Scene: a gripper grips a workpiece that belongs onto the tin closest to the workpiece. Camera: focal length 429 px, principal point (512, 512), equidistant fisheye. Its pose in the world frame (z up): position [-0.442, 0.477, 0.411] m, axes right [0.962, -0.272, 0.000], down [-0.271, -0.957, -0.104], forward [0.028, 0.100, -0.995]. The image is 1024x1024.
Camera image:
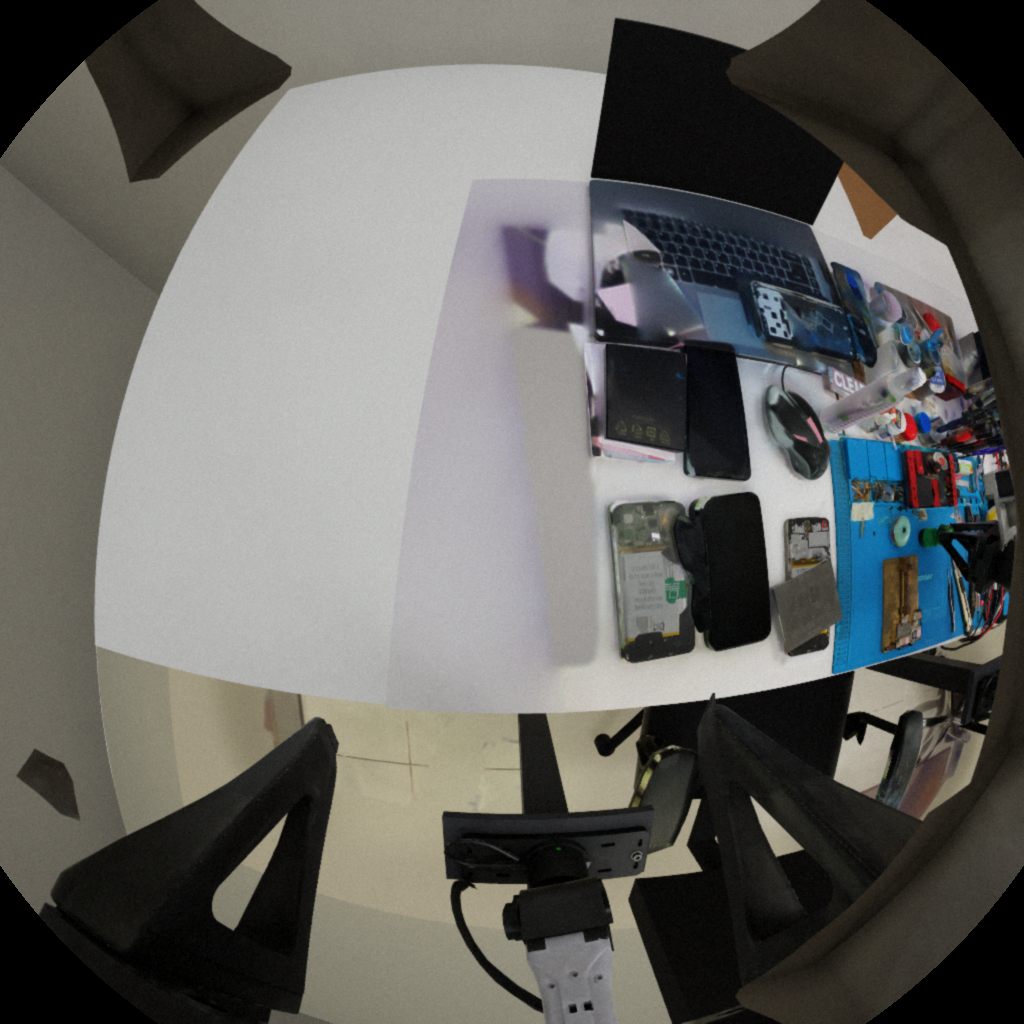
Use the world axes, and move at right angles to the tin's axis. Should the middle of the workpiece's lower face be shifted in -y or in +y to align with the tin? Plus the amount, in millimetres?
1.9 mm -y
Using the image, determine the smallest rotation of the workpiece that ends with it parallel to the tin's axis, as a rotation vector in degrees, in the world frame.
[-16, 0, 0]
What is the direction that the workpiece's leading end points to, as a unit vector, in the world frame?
[0.00, 0.27, -0.96]
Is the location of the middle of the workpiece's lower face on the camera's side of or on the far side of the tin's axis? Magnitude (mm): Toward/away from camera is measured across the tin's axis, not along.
Can't tell exactly from this view: somewhere between 5.0 mm to the camera's side and 8.0 mm to the far side. I'd look again from closer, or from another side.
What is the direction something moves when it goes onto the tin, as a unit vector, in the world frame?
[0.00, 0.00, -1.00]
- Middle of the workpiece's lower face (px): (940, 534)
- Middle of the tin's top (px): (934, 537)
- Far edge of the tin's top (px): (939, 536)
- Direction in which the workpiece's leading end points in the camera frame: [-0.07, -0.16, 0.98]
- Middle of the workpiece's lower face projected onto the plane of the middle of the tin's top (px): (935, 535)
